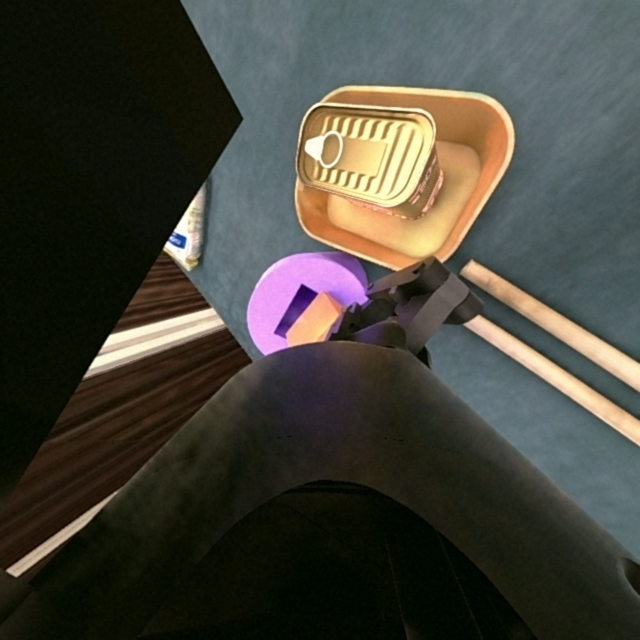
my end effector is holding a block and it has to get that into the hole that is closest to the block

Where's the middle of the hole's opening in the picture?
(311, 321)

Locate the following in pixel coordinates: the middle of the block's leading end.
(323, 325)

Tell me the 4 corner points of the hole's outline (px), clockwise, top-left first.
(301, 283), (349, 309), (318, 353), (272, 333)

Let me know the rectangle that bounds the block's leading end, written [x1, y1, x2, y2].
[285, 289, 358, 356]

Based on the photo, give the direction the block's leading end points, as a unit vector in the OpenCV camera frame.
[-0.25, -0.43, 0.87]

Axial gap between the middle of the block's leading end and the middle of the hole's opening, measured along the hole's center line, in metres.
0.007 m

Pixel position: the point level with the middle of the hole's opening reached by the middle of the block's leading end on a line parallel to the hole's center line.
(322, 322)

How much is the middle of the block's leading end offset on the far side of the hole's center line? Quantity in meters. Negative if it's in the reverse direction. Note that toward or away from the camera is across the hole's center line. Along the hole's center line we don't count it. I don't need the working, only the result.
0.005

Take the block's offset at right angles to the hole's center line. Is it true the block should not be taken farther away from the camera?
Yes

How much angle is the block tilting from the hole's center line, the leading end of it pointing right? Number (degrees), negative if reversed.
-5

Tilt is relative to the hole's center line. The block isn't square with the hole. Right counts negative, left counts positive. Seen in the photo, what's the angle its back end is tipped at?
-5°

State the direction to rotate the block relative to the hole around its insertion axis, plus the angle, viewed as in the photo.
counterclockwise, 10°

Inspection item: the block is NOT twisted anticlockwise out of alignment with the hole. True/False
True
